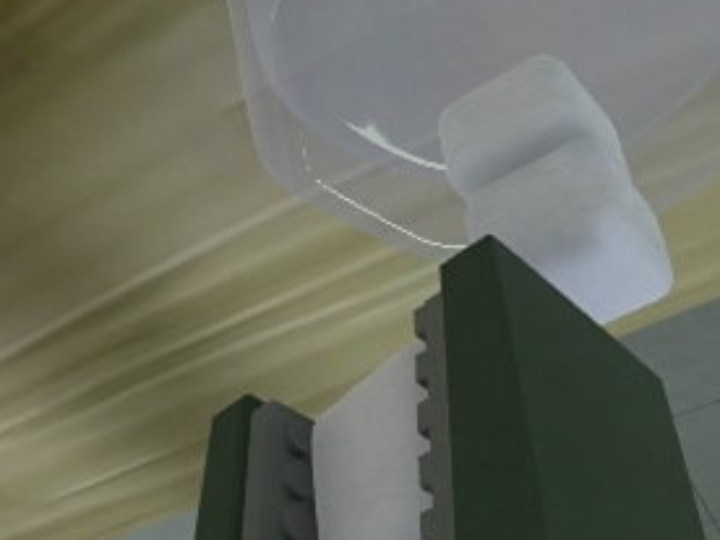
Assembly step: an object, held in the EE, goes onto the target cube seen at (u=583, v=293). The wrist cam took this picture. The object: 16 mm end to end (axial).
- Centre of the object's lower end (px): (416, 391)
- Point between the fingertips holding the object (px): (436, 433)
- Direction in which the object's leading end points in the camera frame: [-0.08, -0.89, 0.45]
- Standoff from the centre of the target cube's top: 14 mm
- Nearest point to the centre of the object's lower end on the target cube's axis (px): (617, 419)
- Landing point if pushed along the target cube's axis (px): (395, 256)

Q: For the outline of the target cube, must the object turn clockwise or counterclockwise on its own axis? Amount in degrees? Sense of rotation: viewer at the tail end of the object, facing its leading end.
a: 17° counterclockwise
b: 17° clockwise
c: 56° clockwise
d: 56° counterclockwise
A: b

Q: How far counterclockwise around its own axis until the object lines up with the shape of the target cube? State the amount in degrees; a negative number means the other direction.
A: -17

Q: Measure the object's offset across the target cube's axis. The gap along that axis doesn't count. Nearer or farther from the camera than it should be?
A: nearer
